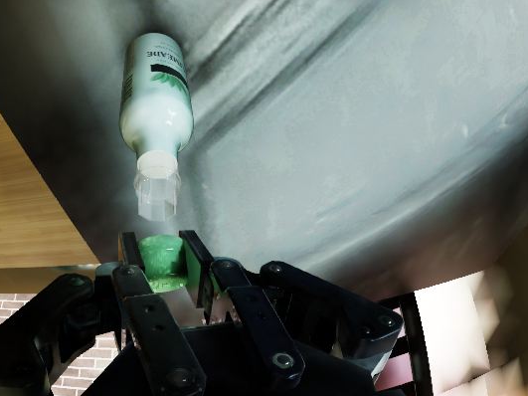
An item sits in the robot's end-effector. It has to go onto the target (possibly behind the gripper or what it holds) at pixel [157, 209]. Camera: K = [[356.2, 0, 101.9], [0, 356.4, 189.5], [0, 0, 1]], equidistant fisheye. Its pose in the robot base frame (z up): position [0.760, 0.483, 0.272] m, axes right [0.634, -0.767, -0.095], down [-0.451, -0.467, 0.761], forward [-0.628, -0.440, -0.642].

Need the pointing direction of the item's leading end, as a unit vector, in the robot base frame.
[0.01, 0.21, -0.98]

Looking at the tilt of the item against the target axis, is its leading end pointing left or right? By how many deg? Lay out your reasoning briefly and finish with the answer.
Leading end at (157, 245)
10 mm back along its center line: (160, 265)
If it were straight, that would be at (157, 264)
The difference has a component of 2.9 px right
At about 2.19 px/mm, that's 2.9 / 2.19 = 1.3 mm
Its rear end leans asin(1.3 / 10) = 7° that way, so its leading end points left
Answer: Left, 7 degrees

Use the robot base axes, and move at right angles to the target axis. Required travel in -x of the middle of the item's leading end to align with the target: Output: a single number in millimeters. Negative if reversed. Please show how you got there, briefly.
Move right ≈ -0.1 mm, along [0.73, -0.69, 0.00]
Move away from the camera ≈ 0.4 mm, along [-0.69, -0.73, 0.00]
x: -0.1 × 0.73 + 0.4 × -0.69 = -0.3 mm
Answer: 0.3

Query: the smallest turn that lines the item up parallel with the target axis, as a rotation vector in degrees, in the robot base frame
[-12, 1, 0]

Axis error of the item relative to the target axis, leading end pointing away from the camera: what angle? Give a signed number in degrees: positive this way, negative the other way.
-9

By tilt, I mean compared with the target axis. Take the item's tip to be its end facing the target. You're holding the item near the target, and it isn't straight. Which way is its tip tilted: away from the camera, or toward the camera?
toward
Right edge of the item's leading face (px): (183, 242)
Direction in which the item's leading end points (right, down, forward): [-0.06, -0.85, 0.53]
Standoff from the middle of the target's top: 21.5 mm
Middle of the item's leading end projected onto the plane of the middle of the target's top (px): (157, 209)
